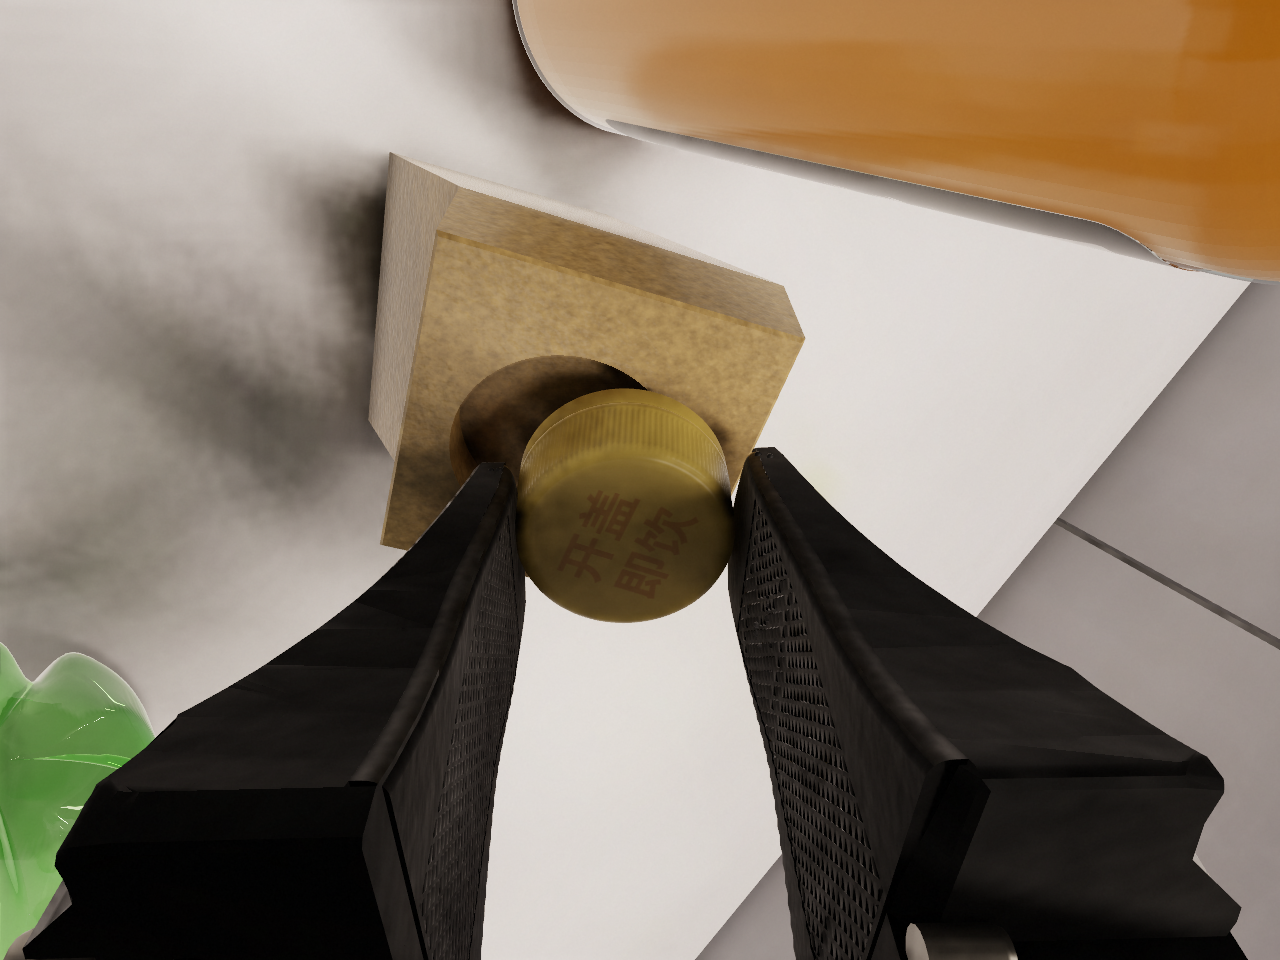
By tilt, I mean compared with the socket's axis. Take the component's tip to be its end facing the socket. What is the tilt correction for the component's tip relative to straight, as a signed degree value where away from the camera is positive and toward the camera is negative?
-2°
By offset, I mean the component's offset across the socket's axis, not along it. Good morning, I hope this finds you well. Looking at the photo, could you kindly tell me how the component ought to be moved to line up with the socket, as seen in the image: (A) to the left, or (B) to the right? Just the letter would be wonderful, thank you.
A
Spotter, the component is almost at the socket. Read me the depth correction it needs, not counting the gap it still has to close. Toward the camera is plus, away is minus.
+1.0 mm
